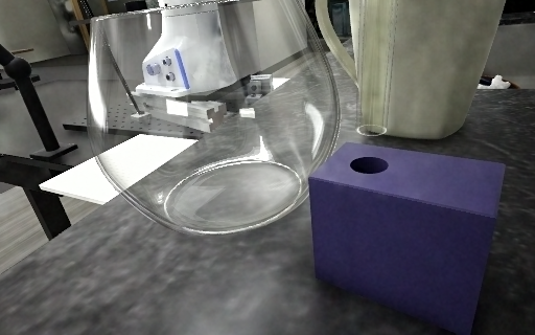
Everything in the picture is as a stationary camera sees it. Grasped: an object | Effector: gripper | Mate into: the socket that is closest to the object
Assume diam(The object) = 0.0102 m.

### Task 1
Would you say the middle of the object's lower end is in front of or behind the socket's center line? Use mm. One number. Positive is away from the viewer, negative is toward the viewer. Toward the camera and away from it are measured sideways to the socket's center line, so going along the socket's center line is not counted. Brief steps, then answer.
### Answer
Leading end at (370, 130), socket at (368, 164)
Gap along the axis ≈ 8.7 mm
Pushed straight in, it lands at (370, 153)
Its miss has a component of 11.4 px away from the viewer
Scale that way ≈ 1.3 px/mm
Offset = 11.4 / 1.3 = 8.8 mm
=> 8.8
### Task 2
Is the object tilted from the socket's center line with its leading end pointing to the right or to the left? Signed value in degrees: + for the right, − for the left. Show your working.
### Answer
Leading end at (370, 130)
30 mm back along its center line: (376, 36)
If it were straight, that would be at (372, 35)
The difference has a component of 3.8 px to the right
At about 3.55 px/mm, that's 3.8 / 3.55 = 1.1 mm
Its top leans asin(1.1 / 30) = 2° that way, so its leading end points to the left
=> -2
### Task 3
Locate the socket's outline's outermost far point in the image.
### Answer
(369, 156)
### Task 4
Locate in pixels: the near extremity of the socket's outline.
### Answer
(368, 173)
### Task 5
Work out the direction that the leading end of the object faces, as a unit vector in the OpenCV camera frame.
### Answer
[0.10, 0.86, 0.50]
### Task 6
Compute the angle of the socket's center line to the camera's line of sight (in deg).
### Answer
63
